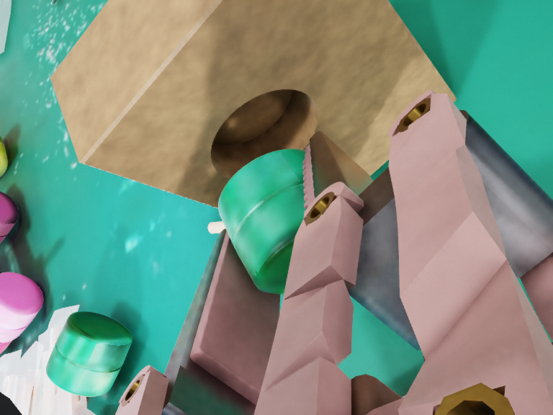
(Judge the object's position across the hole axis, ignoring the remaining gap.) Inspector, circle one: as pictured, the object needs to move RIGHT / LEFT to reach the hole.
Right
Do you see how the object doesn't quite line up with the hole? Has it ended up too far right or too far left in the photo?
It's ended up too far left.
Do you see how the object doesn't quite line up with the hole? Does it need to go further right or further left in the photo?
It needs to go further right.
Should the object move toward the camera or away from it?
toward
